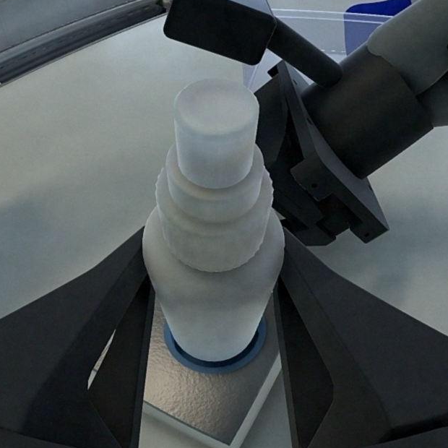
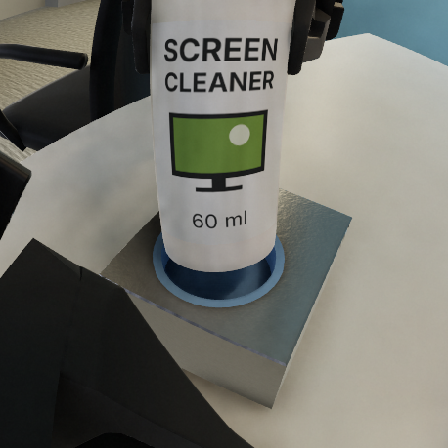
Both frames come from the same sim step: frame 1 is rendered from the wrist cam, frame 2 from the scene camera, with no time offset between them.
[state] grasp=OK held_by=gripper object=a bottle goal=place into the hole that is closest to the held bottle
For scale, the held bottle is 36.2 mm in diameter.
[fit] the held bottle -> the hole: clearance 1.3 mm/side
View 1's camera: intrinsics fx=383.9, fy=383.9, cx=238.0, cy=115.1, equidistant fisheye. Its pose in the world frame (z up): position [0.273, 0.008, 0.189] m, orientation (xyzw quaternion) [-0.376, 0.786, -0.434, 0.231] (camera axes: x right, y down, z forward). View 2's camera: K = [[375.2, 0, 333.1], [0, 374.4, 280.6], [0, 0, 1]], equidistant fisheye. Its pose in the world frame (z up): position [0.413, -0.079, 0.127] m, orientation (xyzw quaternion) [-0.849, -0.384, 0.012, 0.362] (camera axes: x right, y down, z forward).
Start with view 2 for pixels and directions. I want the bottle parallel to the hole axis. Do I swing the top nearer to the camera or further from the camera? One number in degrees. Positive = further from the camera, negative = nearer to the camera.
-12.8

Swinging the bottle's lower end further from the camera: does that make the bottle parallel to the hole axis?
yes

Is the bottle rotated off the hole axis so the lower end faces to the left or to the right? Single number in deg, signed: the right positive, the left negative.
5.2

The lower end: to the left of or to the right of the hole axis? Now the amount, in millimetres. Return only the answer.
0 mm

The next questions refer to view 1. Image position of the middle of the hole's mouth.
(214, 327)

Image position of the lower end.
(213, 321)

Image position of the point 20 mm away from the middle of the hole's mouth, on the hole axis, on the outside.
(210, 304)

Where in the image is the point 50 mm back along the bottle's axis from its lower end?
(213, 279)

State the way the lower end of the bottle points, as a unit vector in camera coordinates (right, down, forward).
[-0.06, 0.72, 0.69]

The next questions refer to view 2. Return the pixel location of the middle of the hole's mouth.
(218, 252)

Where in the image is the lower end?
(219, 239)

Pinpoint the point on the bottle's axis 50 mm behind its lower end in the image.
(218, 80)

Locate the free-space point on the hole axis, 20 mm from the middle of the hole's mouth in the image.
(221, 205)

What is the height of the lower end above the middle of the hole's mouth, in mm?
6 mm

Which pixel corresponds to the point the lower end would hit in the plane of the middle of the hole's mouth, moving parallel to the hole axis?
(219, 252)

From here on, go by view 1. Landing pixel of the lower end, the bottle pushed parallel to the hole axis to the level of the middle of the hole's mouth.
(214, 327)
